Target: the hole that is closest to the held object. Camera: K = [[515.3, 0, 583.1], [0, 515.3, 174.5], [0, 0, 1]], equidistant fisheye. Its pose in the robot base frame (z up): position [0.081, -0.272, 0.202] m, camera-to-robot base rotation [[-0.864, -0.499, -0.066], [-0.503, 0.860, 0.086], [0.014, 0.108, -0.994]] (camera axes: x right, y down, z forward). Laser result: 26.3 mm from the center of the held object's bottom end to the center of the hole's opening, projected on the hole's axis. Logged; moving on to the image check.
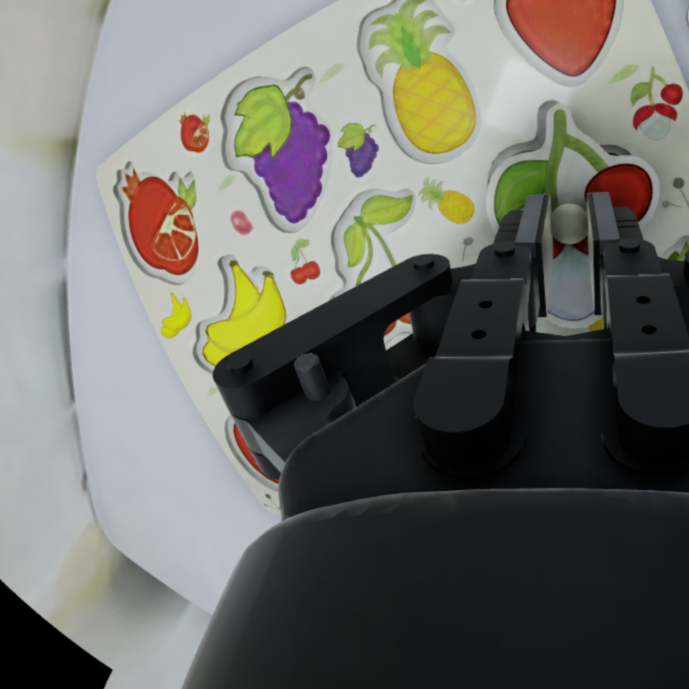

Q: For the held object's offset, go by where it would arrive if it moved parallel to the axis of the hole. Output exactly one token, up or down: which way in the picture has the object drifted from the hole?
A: down

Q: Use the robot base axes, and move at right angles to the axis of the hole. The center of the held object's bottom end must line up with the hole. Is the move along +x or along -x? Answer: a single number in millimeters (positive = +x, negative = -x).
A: 4

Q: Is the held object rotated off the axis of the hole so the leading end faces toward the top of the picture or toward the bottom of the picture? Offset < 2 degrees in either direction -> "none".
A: Up

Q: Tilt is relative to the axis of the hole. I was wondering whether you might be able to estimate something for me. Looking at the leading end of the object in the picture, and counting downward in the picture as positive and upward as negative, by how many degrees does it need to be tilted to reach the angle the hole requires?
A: +6°

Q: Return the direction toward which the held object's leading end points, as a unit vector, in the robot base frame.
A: [0.06, -0.10, -0.99]

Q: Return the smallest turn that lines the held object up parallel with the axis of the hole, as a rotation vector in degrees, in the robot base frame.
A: [6, 3, 0]

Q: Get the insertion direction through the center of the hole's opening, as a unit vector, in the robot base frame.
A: [0.00, 0.00, -1.00]

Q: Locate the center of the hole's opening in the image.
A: (556, 206)

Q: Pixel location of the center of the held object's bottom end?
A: (565, 222)

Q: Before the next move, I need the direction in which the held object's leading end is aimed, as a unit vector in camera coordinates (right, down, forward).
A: [-0.02, -0.22, 0.98]

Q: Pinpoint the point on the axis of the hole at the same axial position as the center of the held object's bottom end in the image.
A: (553, 219)

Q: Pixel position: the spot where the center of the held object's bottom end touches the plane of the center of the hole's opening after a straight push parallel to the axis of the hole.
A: (566, 208)
